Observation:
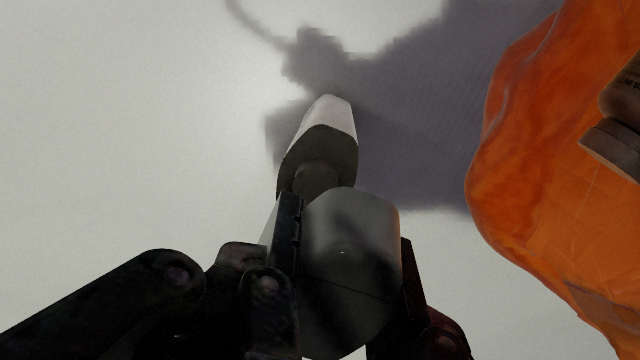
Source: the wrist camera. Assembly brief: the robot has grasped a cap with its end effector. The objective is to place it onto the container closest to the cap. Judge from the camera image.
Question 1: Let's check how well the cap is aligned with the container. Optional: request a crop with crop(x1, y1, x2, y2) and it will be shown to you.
crop(130, 70, 420, 360)
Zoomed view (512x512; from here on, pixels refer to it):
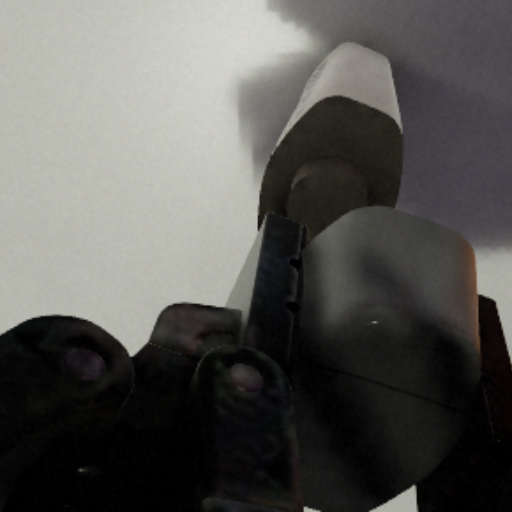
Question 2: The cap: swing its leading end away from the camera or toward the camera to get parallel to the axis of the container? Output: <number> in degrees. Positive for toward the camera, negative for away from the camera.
-18.5
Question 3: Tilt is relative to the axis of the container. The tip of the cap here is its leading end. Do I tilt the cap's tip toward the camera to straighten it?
No.
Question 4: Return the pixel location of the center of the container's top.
(326, 209)
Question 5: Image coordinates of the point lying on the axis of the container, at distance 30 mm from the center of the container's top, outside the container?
(318, 261)
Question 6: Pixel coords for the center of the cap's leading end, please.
(365, 315)
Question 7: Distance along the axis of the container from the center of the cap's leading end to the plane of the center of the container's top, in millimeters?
49.4 mm
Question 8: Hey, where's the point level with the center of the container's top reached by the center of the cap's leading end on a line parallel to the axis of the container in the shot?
(366, 215)
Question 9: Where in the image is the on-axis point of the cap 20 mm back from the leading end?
(359, 412)
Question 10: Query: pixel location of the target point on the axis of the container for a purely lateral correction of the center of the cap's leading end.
(311, 307)
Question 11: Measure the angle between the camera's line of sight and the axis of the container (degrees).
19.5°
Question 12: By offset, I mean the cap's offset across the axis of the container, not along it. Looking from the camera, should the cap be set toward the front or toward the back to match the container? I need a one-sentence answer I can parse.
It should be set toward the front.
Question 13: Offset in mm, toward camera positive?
-0.7 mm
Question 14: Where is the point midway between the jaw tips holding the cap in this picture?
(357, 300)
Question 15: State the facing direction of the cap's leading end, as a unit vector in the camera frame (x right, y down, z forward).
[0.07, -0.60, 0.80]
